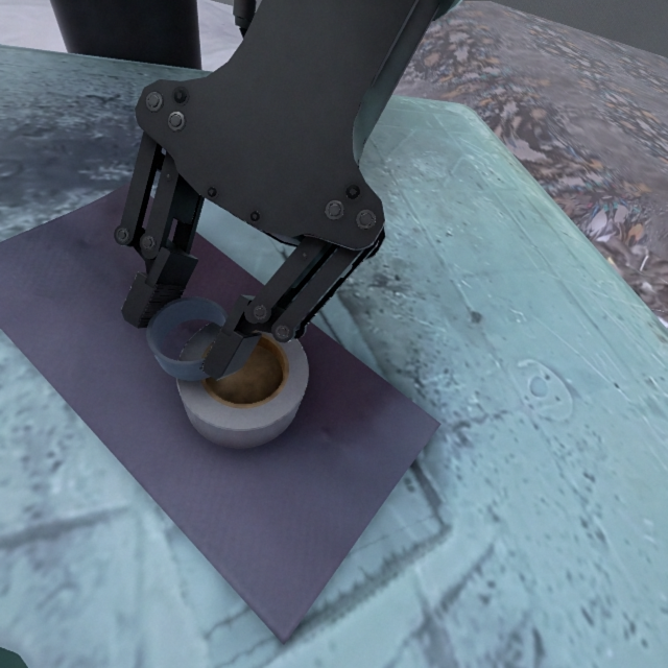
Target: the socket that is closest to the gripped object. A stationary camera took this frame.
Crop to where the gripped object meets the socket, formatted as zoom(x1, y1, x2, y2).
zoom(20, 250, 330, 560)
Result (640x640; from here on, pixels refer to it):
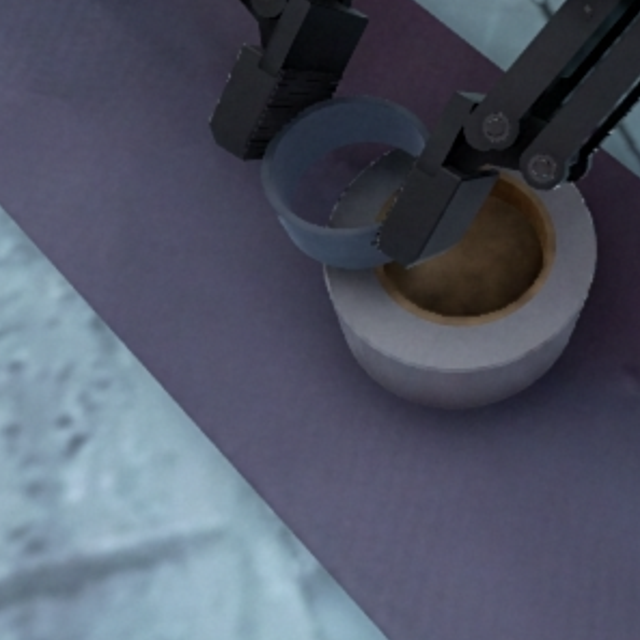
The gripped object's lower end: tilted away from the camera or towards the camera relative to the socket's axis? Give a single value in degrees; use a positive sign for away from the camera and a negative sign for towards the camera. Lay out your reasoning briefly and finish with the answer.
If it were straight, the gripped object would be seen about 31° from end-on
It's seen about 29° from end-on
Its rear end leans 31 - 29 = 2° towards the camera, so its lower end points away from the camera
=> 2
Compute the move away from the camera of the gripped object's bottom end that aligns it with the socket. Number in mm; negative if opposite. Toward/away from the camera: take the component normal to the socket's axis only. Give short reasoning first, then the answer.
Lower end at (364, 198), socket at (466, 240)
Gap along the axis ≈ 3.1 mm
Pushed straight in, it lands at (365, 206)
Its miss has a component of 44.2 px away from the camera
Scale that way ≈ 4.36 px/mm
Offset = 44.2 / 4.36 = 10.1 mm
=> -10.1
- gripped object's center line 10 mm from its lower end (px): (355, 174)
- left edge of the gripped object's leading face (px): (282, 208)
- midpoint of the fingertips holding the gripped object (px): (329, 204)
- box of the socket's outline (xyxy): [380, 171, 547, 317]
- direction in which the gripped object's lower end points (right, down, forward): [-0.18, 0.49, 0.85]
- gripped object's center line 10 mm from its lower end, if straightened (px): (358, 171)
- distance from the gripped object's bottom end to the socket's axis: 21.1 mm
